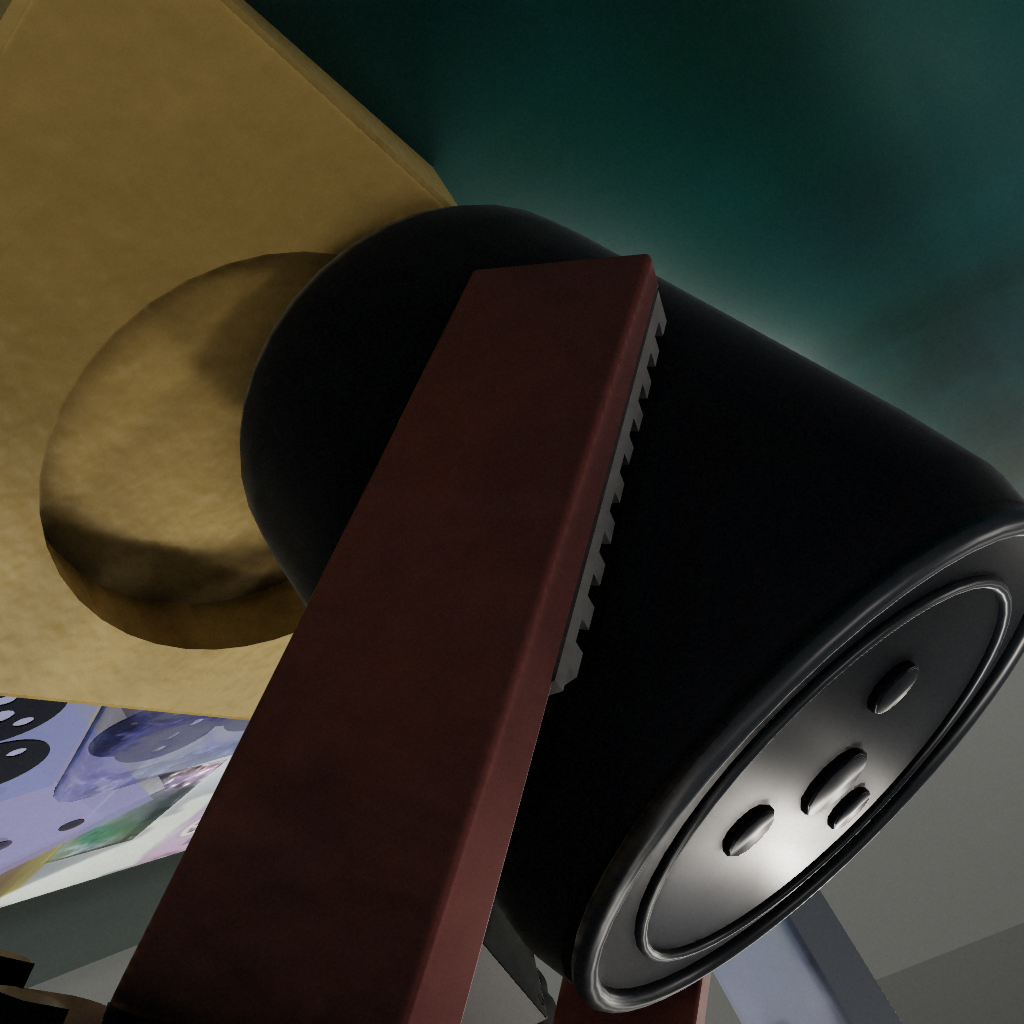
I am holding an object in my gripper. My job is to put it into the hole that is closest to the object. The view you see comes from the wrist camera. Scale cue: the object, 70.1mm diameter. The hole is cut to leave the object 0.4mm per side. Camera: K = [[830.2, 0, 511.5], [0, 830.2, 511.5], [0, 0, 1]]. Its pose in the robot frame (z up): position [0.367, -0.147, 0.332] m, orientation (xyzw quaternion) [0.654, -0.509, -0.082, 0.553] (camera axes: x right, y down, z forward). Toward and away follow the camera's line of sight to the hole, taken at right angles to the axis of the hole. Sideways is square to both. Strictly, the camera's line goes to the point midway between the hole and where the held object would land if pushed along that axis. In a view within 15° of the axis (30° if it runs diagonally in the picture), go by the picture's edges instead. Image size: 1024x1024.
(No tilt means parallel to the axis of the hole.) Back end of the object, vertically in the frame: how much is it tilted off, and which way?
3°, down

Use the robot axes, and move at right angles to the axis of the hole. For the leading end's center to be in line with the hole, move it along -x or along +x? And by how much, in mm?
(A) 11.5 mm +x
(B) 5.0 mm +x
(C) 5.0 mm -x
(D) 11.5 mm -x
D

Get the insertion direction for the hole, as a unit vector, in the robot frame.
[-0.39, 0.00, -0.92]

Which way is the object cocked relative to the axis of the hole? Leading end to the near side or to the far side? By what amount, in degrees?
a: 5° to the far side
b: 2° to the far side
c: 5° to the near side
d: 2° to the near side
b

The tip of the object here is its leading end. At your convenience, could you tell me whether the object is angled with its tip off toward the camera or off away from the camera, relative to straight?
Away

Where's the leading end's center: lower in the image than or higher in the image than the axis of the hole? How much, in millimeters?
higher, 24.4 mm

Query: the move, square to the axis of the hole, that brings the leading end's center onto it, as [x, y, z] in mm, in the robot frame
[-11.5, 22.9, 4.9]

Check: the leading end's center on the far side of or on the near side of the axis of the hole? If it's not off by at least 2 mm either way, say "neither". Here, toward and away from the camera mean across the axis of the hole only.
far side

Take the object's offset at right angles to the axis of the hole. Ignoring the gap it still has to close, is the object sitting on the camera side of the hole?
No

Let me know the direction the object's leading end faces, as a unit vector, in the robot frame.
[-0.37, -0.06, -0.93]

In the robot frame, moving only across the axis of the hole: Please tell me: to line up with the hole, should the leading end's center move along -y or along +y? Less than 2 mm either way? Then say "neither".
+y

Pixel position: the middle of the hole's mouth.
(287, 472)

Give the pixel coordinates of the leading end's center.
(436, 407)

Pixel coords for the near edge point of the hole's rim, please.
(112, 334)

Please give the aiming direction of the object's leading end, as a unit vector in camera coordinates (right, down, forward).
[-0.55, -0.54, 0.64]

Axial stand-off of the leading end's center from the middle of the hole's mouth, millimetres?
4.7 mm

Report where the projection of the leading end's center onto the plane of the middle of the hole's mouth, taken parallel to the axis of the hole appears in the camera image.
(421, 395)

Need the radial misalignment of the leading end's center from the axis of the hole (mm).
26.1 mm
